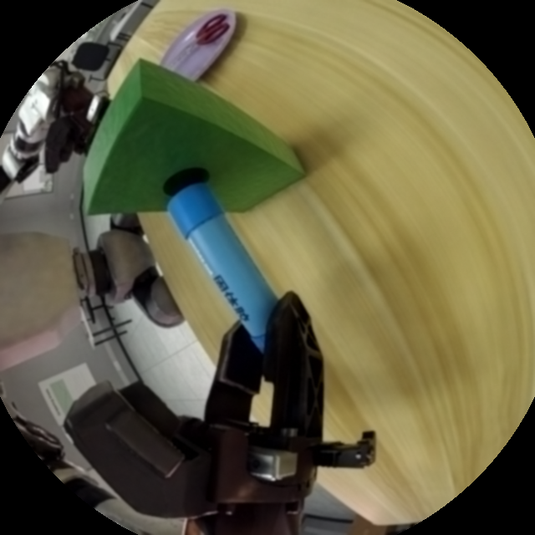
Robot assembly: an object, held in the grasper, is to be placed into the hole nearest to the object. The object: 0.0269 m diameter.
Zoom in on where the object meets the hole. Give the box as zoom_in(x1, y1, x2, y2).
zoom_in(100, 90, 390, 380)
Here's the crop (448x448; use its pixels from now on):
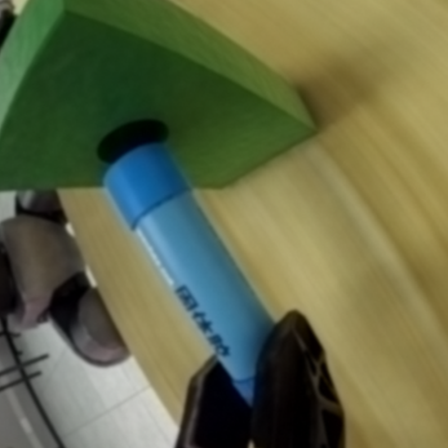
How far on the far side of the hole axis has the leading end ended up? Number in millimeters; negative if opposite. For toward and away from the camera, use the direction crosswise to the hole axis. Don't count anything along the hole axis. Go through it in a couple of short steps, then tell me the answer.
Leading end at (134,165), hole at (133,143)
Gap along the axis ≈ 7.5 mm
Pushed straight in, it lands at (129,149)
Its miss has a component of 4.5 px away from the camera
Scale that way ≈ 1.31 px/mm
Offset = 4.5 / 1.31 = 3.4 mm
Answer: 3.4
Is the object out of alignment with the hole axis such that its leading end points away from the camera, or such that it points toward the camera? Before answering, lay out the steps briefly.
If it were straight, the object would be seen about 63° from end-on
It's seen about 67° from end-on
Its rear end leans 67 - 63 = 4° away from the camera, so its leading end points toward the camera
Answer: Toward
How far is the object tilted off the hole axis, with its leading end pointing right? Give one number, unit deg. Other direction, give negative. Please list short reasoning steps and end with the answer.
Leading end at (134,165)
50 mm back along its center line: (206,281)
If it were straight, that would be at (180,294)
The difference has a component of 29.7 px right
At about 2.9 px/mm, that's 29.7 / 2.9 = 10.2 mm
Its rear end leans asin(10.2 / 50) = 12° that way, so its leading end points left
Answer: -12
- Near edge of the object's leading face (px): (130,150)
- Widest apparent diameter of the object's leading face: 72 px
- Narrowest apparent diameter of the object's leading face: 27 px
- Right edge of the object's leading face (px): (165,148)
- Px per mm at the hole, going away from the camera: 1.3
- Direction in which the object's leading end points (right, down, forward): [-0.54, -0.84, -0.10]
